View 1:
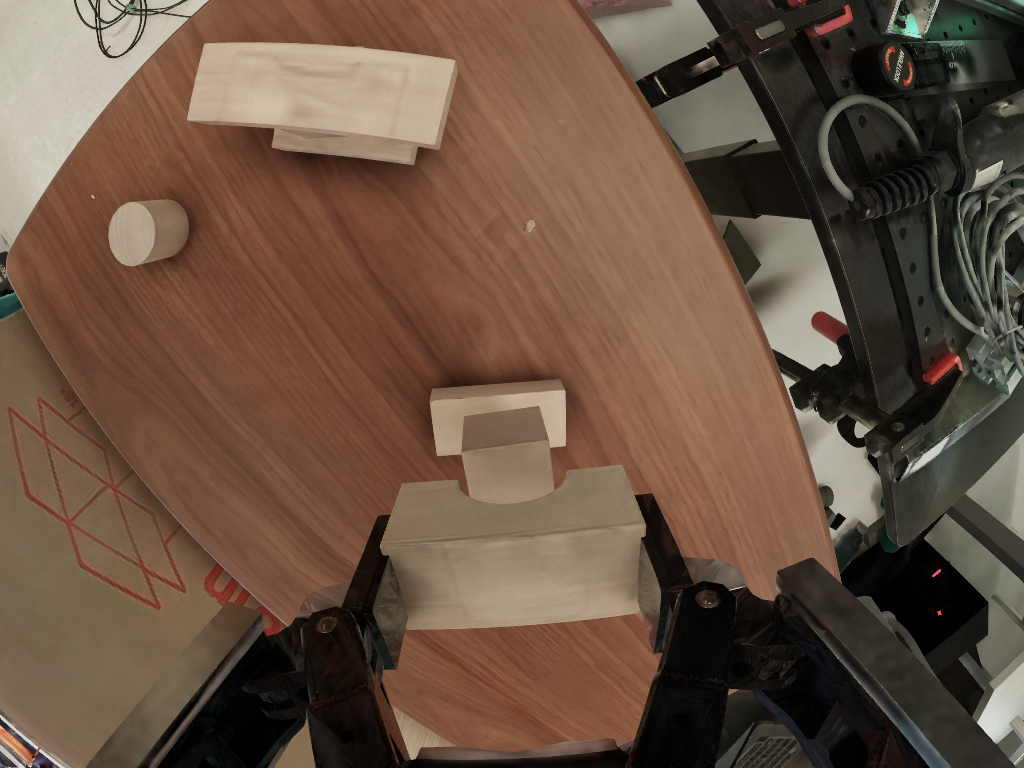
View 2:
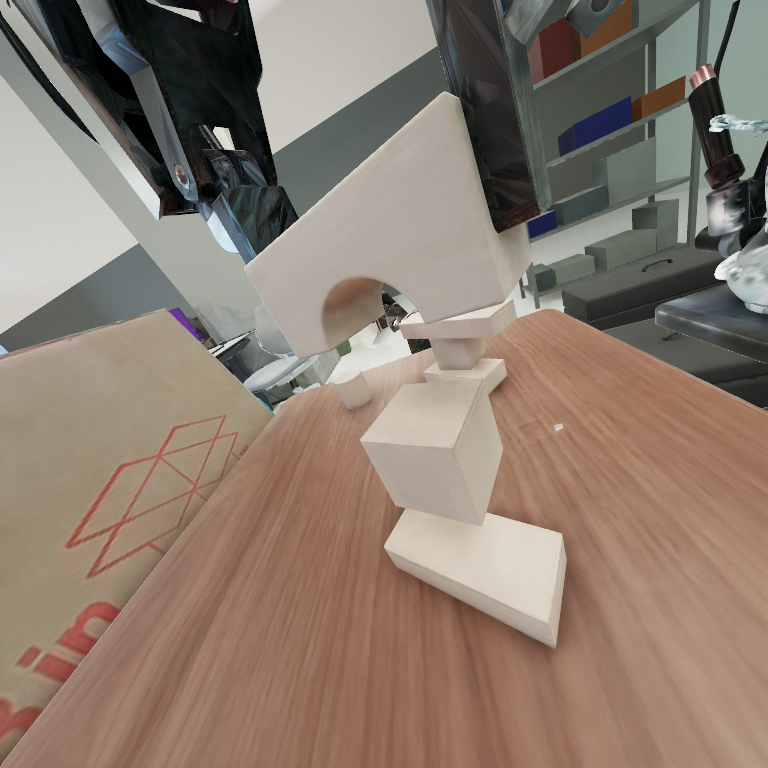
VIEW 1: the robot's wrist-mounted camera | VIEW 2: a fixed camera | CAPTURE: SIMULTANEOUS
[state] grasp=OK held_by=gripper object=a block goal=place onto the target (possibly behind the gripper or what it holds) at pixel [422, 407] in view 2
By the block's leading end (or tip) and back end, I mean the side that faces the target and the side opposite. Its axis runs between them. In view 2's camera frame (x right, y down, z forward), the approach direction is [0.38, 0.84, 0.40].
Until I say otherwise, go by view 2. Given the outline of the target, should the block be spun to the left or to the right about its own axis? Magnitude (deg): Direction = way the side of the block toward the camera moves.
2° right
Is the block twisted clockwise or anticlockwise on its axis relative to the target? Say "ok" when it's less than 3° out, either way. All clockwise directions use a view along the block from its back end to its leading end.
ok
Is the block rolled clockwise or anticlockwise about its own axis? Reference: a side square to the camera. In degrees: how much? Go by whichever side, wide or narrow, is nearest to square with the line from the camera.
35° clockwise
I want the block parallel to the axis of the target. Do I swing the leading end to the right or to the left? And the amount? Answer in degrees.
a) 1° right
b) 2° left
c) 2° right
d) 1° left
b
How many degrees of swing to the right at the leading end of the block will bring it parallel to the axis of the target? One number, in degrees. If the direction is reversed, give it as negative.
-2
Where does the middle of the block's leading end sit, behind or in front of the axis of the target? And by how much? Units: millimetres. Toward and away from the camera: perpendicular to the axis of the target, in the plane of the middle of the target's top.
3.9 mm behind
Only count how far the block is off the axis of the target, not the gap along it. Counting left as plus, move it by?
3.4 mm
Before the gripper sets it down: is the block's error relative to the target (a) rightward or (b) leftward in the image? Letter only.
a
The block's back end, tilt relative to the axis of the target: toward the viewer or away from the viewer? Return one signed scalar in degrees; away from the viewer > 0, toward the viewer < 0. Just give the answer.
3
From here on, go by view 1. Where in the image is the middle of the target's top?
(510, 485)
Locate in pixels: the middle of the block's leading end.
(515, 518)
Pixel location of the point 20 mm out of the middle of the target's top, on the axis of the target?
(514, 520)
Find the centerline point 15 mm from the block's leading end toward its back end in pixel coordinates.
(516, 550)
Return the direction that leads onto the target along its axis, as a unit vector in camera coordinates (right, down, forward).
[-0.06, -0.35, 0.94]
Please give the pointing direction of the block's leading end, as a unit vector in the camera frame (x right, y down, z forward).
[0.00, -0.33, 0.94]
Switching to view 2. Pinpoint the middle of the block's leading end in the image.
(399, 318)
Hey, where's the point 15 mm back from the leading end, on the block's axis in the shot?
(376, 262)
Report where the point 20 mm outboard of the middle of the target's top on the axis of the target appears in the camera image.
(397, 347)
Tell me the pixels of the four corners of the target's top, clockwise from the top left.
(402, 383), (484, 376), (453, 447), (357, 440)
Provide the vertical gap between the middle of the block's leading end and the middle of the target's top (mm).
26.1
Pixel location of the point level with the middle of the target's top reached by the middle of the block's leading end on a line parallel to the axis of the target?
(430, 397)
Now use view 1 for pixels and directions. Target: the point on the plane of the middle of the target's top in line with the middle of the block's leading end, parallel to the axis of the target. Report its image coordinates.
(510, 472)
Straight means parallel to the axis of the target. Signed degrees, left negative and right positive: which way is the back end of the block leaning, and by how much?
-3°
